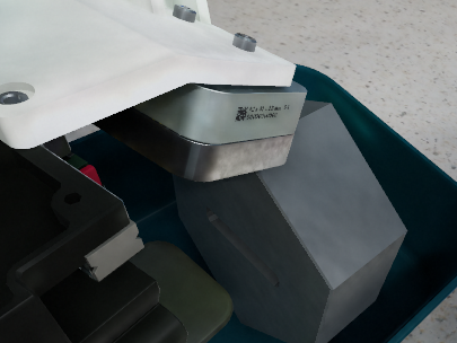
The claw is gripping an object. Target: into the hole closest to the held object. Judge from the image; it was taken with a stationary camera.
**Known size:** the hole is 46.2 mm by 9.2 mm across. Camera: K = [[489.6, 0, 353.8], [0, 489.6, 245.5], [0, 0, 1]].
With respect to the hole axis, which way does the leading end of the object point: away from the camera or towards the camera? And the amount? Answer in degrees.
Away, 9°
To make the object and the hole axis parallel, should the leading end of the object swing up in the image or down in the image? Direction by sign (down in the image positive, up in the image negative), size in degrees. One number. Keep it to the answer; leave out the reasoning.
5
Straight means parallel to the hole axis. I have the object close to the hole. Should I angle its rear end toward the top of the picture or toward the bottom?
Top
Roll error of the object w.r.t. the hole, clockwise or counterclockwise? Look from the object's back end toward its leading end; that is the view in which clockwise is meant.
Clockwise
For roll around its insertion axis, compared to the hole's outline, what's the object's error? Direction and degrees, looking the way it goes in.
Clockwise 8°
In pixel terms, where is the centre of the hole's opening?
(241, 246)
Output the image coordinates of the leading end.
(202, 270)
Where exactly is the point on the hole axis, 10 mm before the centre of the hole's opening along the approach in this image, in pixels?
(221, 259)
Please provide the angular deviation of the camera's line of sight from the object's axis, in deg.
65°
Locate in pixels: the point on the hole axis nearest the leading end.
(202, 271)
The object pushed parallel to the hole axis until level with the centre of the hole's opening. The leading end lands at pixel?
(240, 245)
